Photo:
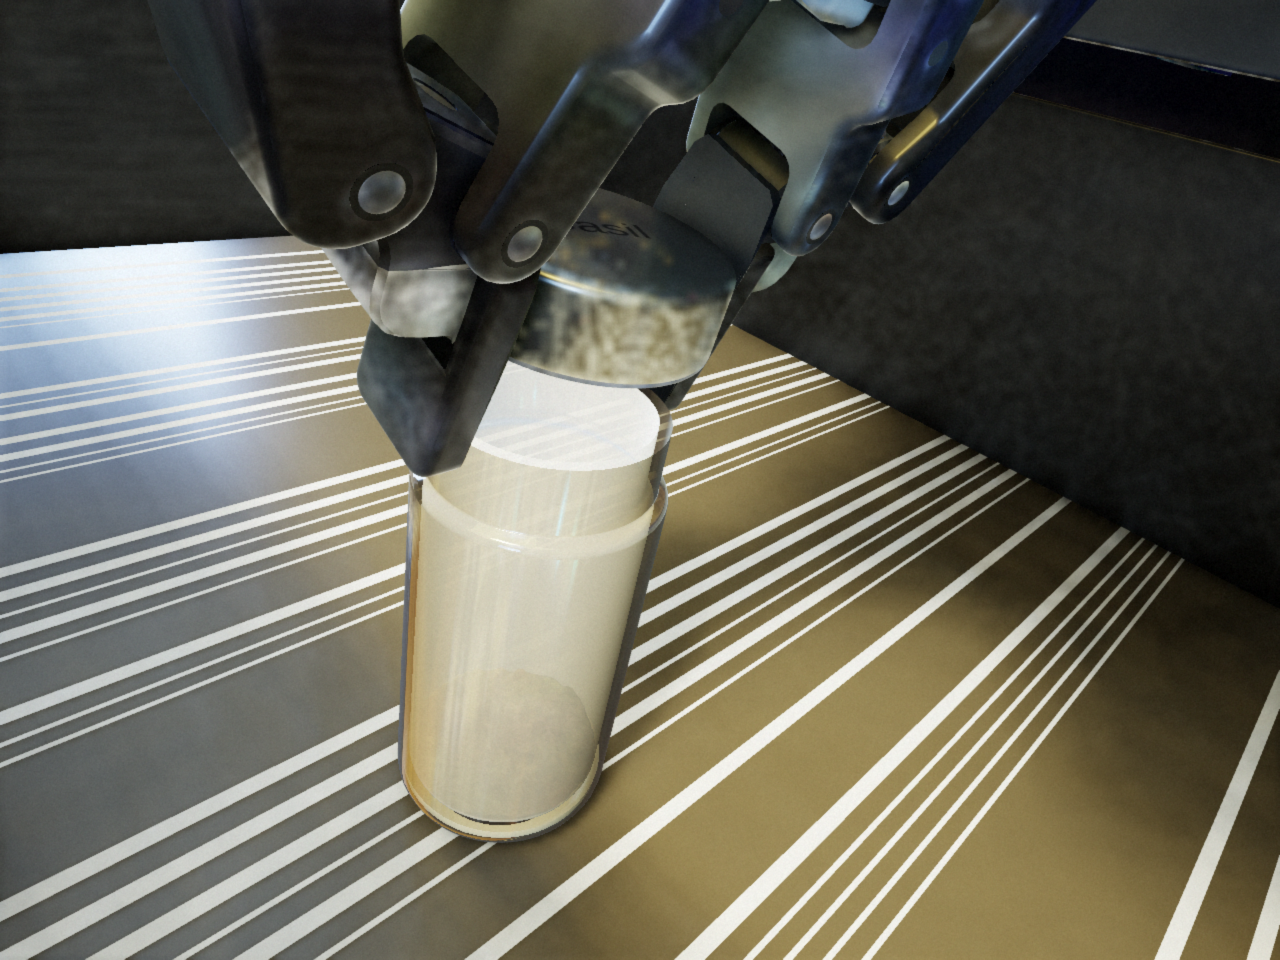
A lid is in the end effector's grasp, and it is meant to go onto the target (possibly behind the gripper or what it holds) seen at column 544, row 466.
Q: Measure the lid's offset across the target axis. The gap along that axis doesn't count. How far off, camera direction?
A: 2.2 mm too far from the camera.
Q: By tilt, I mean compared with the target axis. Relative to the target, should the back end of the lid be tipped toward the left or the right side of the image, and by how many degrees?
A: Toward the left side, 5.2 degrees
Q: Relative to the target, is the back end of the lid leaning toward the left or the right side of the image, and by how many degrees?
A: Toward the right side, 5.2 degrees
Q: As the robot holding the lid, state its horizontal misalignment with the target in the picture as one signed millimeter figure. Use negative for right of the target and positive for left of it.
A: -1.0 mm
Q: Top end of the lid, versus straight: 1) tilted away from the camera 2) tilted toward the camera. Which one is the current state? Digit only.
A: 2
